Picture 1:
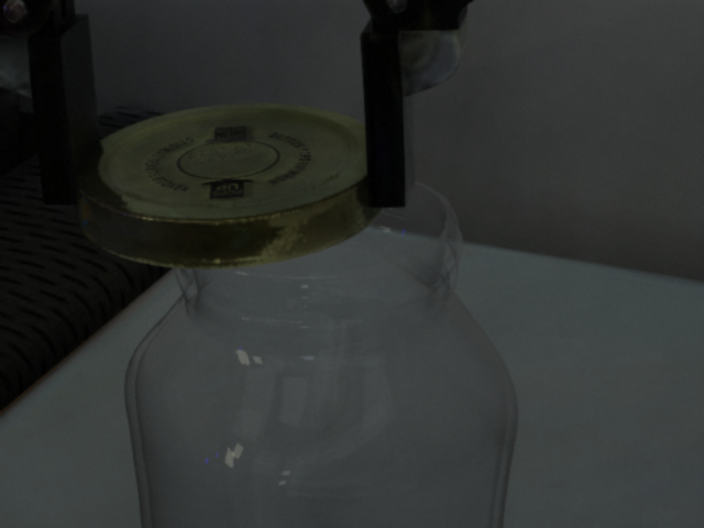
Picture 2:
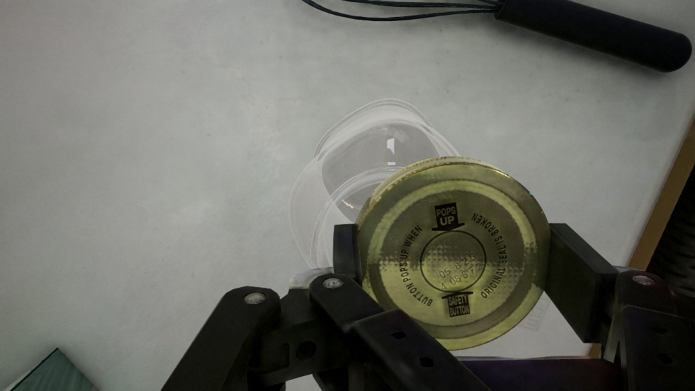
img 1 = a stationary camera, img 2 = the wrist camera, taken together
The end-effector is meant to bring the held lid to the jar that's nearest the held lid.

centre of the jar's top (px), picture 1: (315, 215)
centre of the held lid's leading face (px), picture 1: (234, 203)
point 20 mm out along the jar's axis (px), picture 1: (314, 128)
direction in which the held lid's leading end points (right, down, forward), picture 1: [0.06, 0.90, 0.42]
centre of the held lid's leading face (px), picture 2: (445, 250)
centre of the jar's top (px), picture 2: (395, 258)
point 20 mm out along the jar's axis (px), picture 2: (399, 282)
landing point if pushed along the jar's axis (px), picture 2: (443, 246)
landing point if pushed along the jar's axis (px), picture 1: (234, 219)
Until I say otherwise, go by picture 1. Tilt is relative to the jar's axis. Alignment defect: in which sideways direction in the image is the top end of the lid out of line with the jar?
Left
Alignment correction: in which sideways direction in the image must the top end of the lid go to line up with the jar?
Right
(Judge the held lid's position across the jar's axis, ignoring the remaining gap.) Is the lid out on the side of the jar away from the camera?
No
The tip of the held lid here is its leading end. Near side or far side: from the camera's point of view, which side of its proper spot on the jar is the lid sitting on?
Near side
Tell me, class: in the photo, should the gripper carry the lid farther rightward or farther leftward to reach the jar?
It should carry it farther rightward.
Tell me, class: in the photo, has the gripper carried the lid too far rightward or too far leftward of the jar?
It has carried it too far leftward.
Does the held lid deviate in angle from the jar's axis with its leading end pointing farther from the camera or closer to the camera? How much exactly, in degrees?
0°
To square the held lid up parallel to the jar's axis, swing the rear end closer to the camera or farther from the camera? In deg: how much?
0°
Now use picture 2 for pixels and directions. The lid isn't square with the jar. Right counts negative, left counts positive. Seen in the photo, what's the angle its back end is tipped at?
-3°
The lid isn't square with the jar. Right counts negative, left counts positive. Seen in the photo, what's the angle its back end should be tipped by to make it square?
3°
